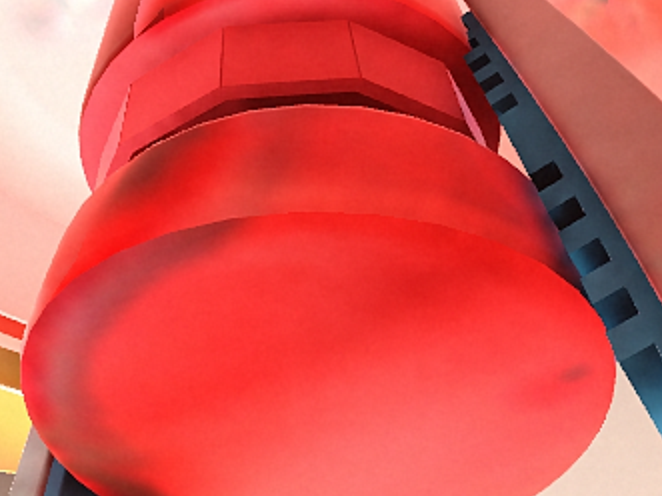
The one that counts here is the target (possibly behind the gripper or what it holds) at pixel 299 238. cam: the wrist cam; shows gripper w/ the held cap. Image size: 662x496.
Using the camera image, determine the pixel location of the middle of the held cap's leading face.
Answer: (318, 339)
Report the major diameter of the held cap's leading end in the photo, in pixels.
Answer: 521 px
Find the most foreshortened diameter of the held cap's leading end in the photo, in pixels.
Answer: 370 px
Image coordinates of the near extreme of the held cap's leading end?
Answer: (305, 97)
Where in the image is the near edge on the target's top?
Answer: (283, 77)
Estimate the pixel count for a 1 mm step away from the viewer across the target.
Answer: 5.9
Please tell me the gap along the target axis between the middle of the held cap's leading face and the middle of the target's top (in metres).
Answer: 0.012 m
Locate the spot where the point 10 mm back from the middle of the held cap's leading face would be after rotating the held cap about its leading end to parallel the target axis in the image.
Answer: (328, 445)
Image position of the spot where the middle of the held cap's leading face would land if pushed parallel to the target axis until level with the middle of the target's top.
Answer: (308, 236)
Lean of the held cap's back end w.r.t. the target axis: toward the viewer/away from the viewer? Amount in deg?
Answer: Toward, 14 degrees
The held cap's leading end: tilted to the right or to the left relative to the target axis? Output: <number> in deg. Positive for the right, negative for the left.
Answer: 4
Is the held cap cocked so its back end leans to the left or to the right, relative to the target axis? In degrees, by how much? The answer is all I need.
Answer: Left, 4 degrees
